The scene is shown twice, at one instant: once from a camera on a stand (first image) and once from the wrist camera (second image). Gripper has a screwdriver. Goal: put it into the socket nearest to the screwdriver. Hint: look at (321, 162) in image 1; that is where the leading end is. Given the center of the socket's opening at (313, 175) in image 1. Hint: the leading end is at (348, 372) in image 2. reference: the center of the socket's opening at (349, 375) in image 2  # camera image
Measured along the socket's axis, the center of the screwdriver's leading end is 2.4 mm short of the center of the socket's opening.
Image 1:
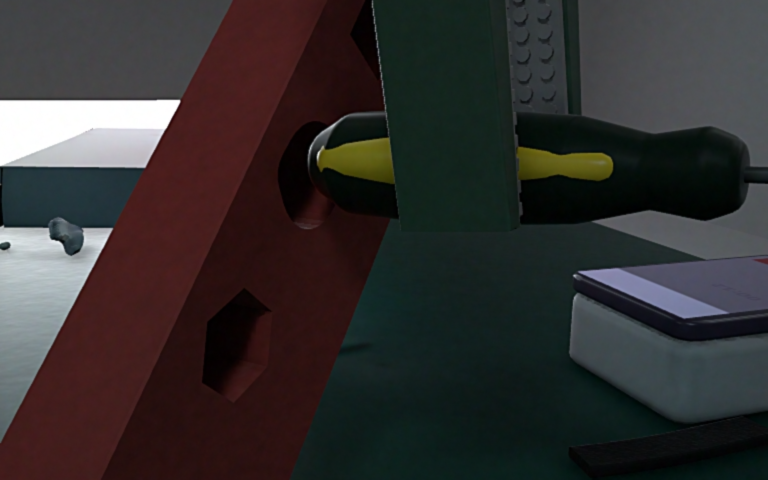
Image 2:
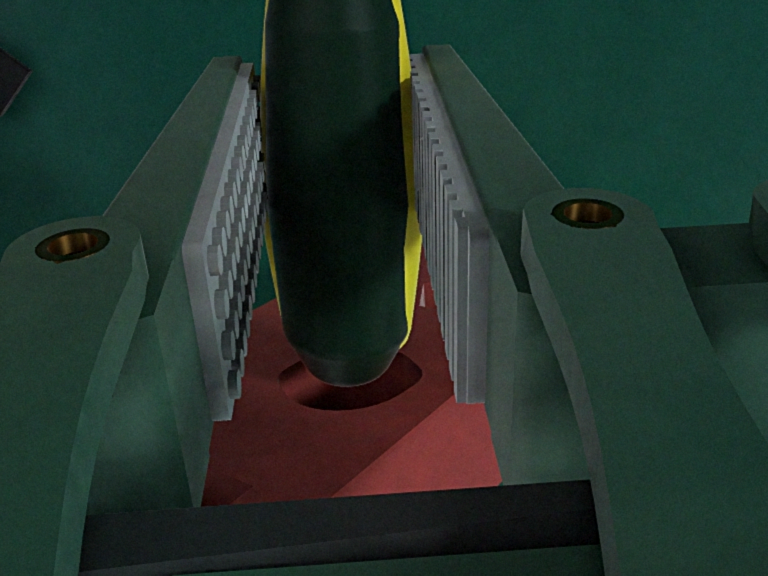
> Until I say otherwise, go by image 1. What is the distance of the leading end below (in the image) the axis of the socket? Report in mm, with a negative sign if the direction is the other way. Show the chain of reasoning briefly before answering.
Leading end at (321, 162), socket at (313, 175)
Gap along the axis ≈ 2.4 mm
Pushed straight in, it lands at (313, 161)
Its miss has a component of 13.5 px toward the top of the picture
Scale that way ≈ 4.25 px/mm
Offset = 13.5 / 4.25 = 3.2 mm
Answer: -3.2

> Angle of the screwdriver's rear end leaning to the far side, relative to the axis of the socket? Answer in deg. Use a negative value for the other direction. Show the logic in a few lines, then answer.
If it were straight, the screwdriver would be seen about 56° from end-on
It's seen about 52° from end-on
Its rear end leans 56 - 52 = 4° to the near side, so its leading end points to the far side
Answer: -4

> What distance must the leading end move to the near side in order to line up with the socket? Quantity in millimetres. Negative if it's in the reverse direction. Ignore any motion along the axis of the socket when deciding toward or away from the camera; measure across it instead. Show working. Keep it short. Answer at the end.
Image 1: leading end at (321, 162), socket at (313, 175)
Image 2: leading end at (348, 372), socket at (349, 375)
Let g be the gap along the axis, d the offset away from image 1's camera, and s the offset downward in image 1
s ≈ -3.2 mm
In image 1 it looks 1.6 mm out along the axis: 0.83 g + 0.56 d + 0.01 s = 1.6
In image 2 it looks -0.1 mm across the axis (right is positive): -0.98 d + 0.21 s = -0.1
Solving: g = 2.4 mm, d = -0.6 mm
Answer: -0.6

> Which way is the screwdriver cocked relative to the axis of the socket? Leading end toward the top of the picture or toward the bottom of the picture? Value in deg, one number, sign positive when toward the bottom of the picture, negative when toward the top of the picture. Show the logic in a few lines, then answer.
Leading end at (321, 162)
50 mm back along its center line: (517, 168)
If it were straight, that would be at (523, 183)
The difference has a component of 14.3 px toward the top of the picture
At about 4.94 px/mm, that's 14.3 / 4.94 = 2.9 mm
Its rear end leans asin(2.9 / 50) = 3° that way, so its leading end points toward the bottom of the picture
Answer: 3
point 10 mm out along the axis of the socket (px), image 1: (349, 179)
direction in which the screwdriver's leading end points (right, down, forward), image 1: [-0.83, -0.07, 0.55]
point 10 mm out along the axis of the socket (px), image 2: (344, 328)
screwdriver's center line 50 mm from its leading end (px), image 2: (338, 105)
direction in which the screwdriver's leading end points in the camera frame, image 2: [0.01, 0.90, 0.44]
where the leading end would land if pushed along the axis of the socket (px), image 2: (349, 383)

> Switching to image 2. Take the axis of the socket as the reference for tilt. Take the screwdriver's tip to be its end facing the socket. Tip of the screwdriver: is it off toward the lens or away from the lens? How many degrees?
Away from the lens, 4°

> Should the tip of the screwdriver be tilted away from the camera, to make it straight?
No
